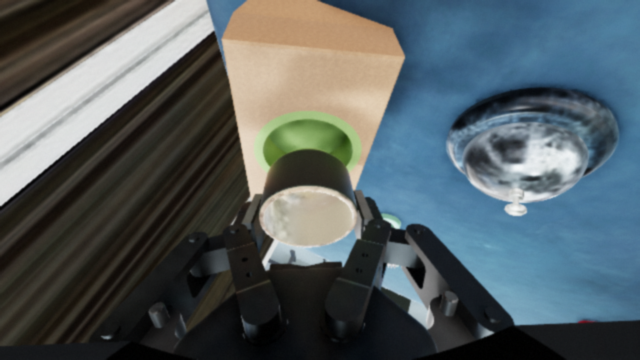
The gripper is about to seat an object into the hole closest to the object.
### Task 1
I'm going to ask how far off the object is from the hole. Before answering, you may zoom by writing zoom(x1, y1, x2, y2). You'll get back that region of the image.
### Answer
zoom(210, 100, 410, 300)
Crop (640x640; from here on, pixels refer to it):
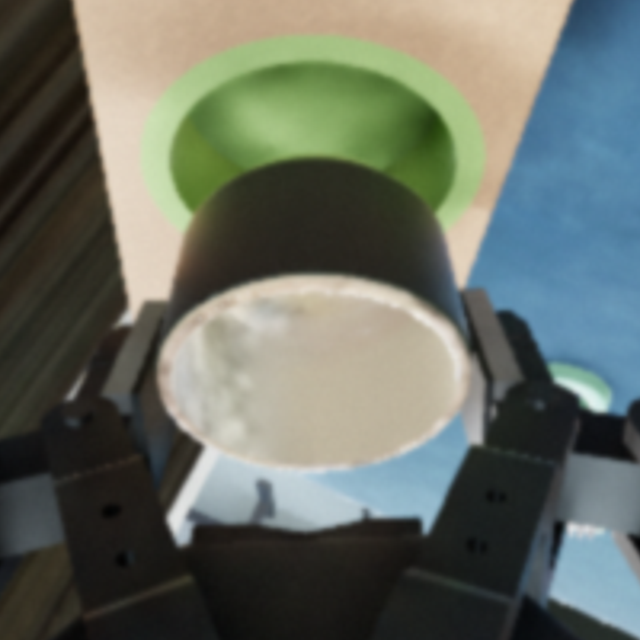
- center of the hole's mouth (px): (314, 174)
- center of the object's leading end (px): (315, 237)
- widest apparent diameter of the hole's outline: 286 px
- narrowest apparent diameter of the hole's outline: 198 px
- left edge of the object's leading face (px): (205, 237)
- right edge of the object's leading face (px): (424, 236)
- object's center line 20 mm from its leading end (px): (315, 303)
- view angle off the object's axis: 43°
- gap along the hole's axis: 6.9 mm
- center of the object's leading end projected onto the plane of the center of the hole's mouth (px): (315, 213)
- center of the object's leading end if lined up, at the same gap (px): (314, 198)
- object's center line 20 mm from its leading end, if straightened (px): (315, 312)
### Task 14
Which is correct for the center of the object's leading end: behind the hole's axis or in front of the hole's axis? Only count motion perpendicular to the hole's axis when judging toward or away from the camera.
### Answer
behind
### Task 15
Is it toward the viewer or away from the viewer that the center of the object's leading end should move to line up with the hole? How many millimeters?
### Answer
toward, 13.0 mm
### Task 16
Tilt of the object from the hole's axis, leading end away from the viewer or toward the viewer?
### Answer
away
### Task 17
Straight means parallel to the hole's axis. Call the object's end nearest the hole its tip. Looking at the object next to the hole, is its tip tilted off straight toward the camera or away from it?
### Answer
Its tip is tilted off away from the camera.
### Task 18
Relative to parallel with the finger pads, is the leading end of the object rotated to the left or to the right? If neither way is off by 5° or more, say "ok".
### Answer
ok
